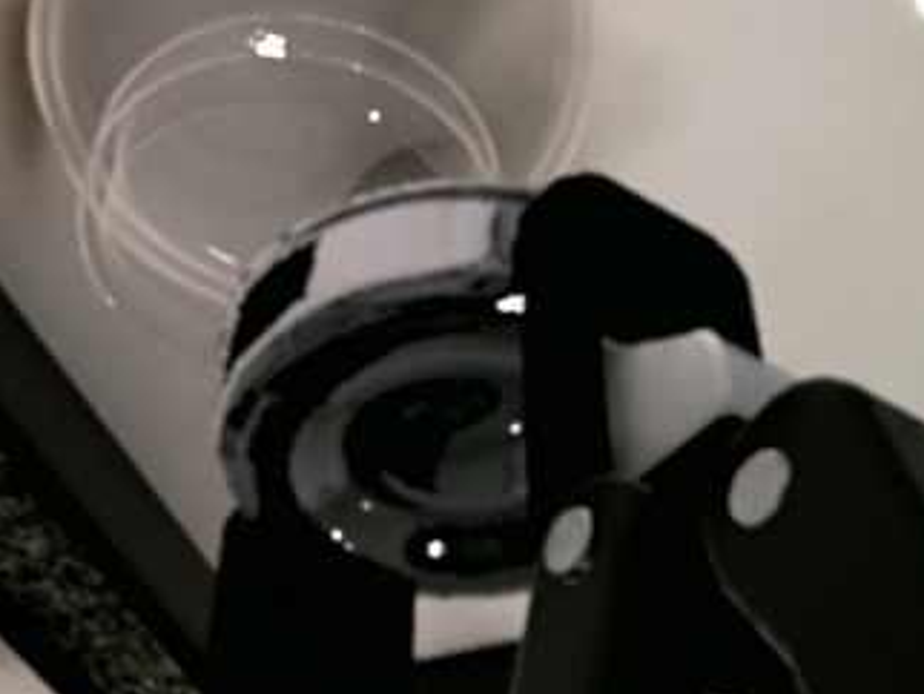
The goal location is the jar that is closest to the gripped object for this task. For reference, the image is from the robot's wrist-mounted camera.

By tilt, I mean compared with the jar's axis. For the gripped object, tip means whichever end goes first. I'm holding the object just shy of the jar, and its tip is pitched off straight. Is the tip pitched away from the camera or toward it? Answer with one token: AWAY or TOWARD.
TOWARD

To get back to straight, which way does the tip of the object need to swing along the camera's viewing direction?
Away from the camera
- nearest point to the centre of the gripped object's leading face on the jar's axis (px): [274, 348]
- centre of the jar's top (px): [287, 261]
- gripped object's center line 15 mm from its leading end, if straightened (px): [463, 465]
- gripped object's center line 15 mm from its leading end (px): [466, 471]
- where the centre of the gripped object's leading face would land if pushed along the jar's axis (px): [464, 273]
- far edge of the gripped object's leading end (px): [443, 509]
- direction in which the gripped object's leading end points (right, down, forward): [-0.01, -0.70, 0.72]
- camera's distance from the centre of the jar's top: 17.7 cm
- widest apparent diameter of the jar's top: 417 px
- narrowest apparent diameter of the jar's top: 313 px
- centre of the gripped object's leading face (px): [464, 361]
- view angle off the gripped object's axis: 48°
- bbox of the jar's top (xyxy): [79, 88, 494, 406]
